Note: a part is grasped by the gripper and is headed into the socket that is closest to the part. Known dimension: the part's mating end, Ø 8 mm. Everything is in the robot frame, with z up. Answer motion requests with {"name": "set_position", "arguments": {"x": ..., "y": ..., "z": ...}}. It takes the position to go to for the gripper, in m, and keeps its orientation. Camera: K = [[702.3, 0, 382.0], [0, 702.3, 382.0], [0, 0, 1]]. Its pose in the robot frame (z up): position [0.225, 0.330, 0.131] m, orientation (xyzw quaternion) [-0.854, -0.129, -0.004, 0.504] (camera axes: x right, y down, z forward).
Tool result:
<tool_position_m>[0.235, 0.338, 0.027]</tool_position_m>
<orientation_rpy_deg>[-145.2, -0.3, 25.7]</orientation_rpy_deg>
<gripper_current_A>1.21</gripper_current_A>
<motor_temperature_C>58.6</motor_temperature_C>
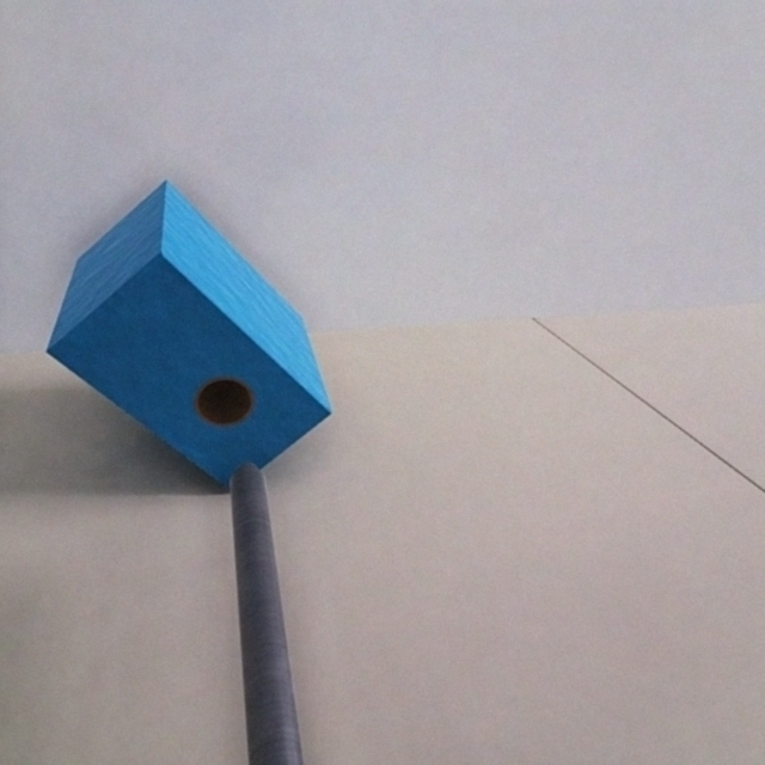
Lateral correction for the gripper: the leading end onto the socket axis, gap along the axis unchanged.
{"name": "set_position", "arguments": {"x": 0.232, "y": 0.336, "z": 0.029}}
